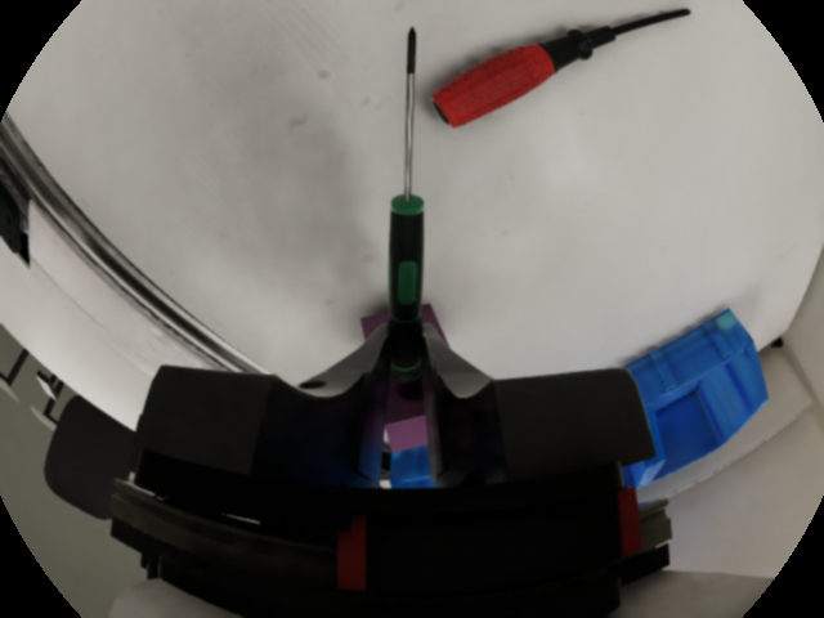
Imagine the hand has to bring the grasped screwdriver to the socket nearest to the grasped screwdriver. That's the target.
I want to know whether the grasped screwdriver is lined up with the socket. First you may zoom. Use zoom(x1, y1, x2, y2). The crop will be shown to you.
zoom(270, 290, 430, 450)
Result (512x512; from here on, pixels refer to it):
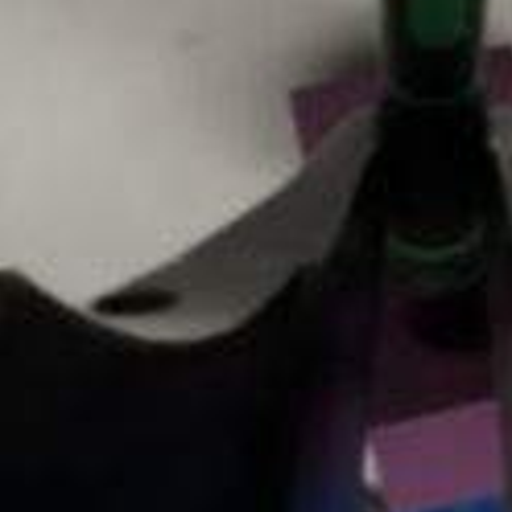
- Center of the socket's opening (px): [463, 292]
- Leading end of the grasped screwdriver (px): [429, 253]
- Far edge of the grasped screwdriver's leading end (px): [426, 207]
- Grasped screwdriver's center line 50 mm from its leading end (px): [432, 56]
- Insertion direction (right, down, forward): [0.04, 0.72, 0.70]
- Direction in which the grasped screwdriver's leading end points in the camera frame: [-0.03, 0.65, 0.76]
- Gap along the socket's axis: 10 mm
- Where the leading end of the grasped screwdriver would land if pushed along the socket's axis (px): [432, 284]
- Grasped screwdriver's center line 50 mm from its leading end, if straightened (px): [408, 32]
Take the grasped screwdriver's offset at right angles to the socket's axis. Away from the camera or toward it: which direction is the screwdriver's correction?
Toward the camera.
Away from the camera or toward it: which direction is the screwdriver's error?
Away from the camera.
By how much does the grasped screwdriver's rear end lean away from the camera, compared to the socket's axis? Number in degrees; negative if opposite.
-5
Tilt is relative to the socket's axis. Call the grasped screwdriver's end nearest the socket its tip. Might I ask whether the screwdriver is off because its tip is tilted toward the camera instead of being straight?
No
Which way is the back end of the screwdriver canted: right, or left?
It's canted right.
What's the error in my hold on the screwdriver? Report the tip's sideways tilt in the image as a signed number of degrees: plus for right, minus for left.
-3°
